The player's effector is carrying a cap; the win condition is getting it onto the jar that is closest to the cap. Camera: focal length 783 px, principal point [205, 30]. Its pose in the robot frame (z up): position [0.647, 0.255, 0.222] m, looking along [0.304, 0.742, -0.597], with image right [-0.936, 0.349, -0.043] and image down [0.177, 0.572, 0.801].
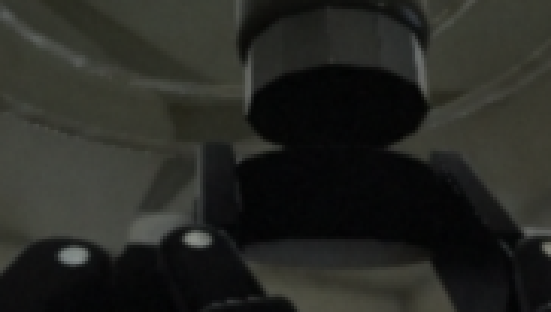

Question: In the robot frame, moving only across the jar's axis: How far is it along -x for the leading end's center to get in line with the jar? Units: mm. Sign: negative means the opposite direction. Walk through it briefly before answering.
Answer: Move right ≈ 2.1 mm, along [-0.98, 0.20, 0.00]
Move to the far side ≈ -9.9 mm, along [0.20, 0.98, 0.00]
x: 2.1 × -0.98 + -9.9 × 0.2 = -4.0 mm
Answer: 4.0

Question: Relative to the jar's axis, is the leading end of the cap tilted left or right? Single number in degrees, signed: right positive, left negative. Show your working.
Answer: Leading end at [329, 171]
10 mm back along its center line: [331, 219]
If it were straight, that would be at [332, 216]
The difference has a component of 1.3 px left
At about 4.98 px/mm, that's 1.3 / 4.98 = 0.3 mm
Its tail end leans asin(0.3 / 10) = 2° that way, so its leading end points right
Answer: 2

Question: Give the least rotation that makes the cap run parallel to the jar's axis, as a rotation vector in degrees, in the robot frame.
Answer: [12, -4, 0]

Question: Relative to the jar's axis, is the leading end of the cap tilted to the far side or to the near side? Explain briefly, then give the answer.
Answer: Leading end at [329, 171]
10 mm back along its center line: [331, 219]
If it were straight, that would be at [332, 216]
The difference has a component of 4.3 px to the far side
At about 2.01 px/mm, that's 4.3 / 2.01 = 2.1 mm
Its tail end leans asin(2.1 / 10) = 12° that way, so its leading end points to the near side
Answer: Near side

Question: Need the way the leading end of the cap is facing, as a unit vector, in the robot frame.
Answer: [-0.07, -0.20, -0.98]

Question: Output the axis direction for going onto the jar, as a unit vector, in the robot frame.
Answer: [0.00, 0.00, -1.00]

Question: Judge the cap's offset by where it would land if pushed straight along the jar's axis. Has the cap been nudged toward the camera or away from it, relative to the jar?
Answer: Away from it

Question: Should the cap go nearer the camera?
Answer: Yes

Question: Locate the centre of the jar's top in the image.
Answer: [336, 114]

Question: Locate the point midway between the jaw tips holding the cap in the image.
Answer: [324, 194]

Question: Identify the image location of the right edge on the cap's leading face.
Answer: [435, 170]

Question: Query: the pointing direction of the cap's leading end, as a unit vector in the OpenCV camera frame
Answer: [0.03, -0.91, 0.41]

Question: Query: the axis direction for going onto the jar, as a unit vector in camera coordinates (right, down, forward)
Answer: [0.04, -0.80, 0.60]

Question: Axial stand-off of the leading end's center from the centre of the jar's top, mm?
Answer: 7.9 mm

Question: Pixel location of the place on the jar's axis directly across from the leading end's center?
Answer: [338, 148]

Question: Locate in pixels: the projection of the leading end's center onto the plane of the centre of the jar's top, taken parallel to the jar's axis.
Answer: [327, 138]
